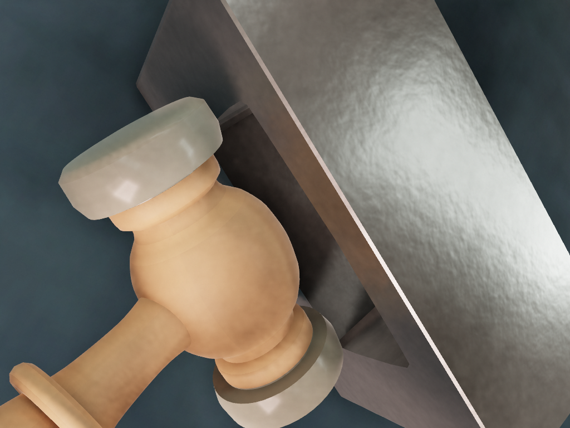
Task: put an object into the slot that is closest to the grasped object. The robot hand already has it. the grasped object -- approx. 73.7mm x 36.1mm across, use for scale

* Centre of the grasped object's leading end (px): [263, 222]
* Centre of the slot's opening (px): [299, 243]
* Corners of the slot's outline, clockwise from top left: [199, 135], [244, 93], [417, 373], [337, 347]
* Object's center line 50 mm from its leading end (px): [107, 377]
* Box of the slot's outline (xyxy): [199, 93, 417, 373]
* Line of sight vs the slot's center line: 68 degrees
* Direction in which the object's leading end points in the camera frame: [0.58, -0.58, 0.57]
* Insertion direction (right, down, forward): [0.74, -0.55, 0.39]
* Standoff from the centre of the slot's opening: 5 mm
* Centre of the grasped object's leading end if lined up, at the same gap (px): [285, 254]
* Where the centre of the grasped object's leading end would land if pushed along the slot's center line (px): [277, 212]
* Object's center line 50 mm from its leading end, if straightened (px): [84, 353]
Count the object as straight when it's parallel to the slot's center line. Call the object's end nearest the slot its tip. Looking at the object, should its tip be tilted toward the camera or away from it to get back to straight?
toward
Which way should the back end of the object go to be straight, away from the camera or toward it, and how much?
Away from the camera, 12 degrees.
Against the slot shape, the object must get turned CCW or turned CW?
CCW
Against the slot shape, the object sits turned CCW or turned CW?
CW
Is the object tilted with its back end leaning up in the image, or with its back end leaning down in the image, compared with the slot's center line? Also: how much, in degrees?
Down, 8 degrees
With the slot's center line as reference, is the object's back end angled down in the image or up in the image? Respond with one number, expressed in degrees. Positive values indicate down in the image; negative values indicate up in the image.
8
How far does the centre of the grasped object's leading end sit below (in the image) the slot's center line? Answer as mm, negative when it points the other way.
-10
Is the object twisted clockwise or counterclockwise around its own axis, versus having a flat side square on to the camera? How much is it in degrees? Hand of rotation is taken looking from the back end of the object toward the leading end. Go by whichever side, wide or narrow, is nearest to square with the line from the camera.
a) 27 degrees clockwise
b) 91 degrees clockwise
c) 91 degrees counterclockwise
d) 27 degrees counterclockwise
a
